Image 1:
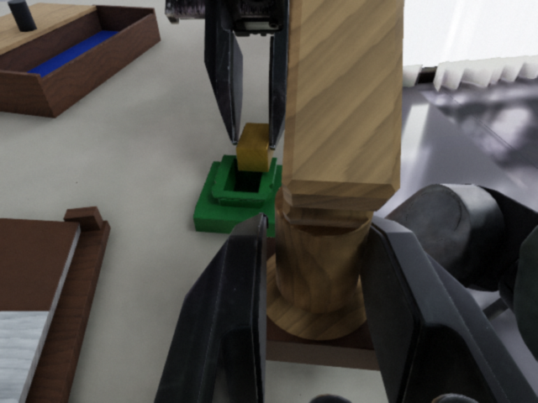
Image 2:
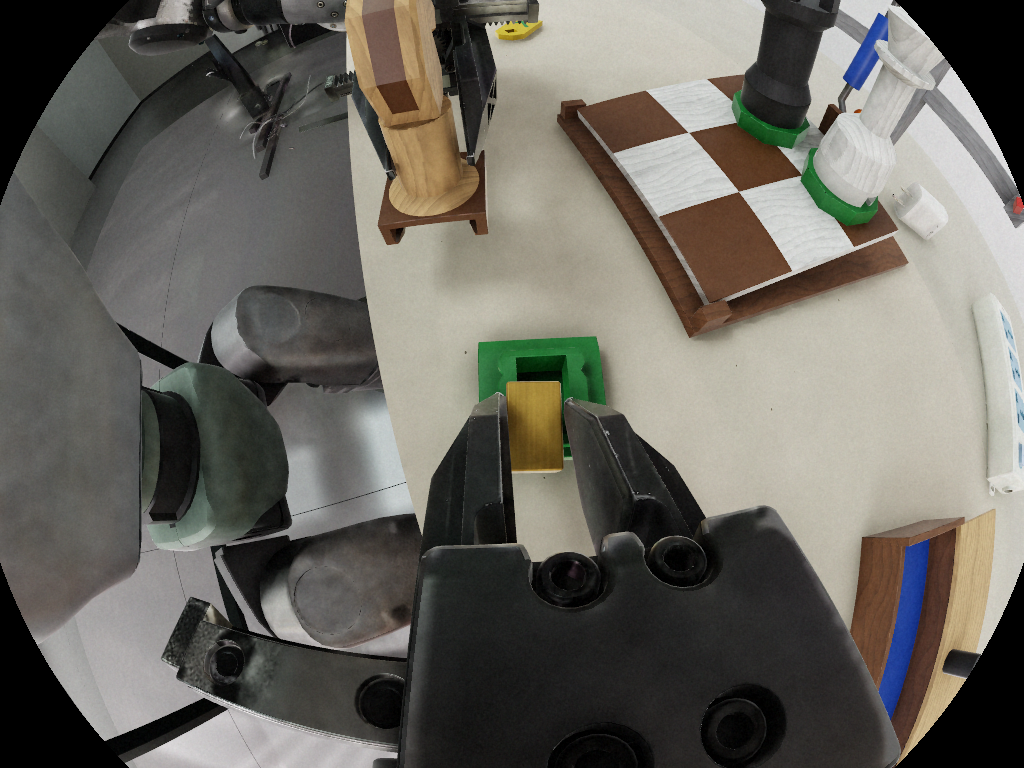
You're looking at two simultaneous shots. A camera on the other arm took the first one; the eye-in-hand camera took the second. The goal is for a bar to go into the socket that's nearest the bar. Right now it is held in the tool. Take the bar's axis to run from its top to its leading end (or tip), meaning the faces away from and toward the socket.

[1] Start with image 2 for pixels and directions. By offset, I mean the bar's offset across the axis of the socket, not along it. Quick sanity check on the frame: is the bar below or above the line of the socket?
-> Below
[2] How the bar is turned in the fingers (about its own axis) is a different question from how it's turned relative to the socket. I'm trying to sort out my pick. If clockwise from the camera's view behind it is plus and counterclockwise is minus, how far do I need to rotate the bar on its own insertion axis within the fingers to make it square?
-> -3°
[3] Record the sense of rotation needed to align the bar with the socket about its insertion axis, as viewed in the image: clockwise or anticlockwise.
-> anticlockwise
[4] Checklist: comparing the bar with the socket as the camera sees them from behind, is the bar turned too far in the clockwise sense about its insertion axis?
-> Yes
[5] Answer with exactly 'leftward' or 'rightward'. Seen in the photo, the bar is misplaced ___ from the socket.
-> leftward
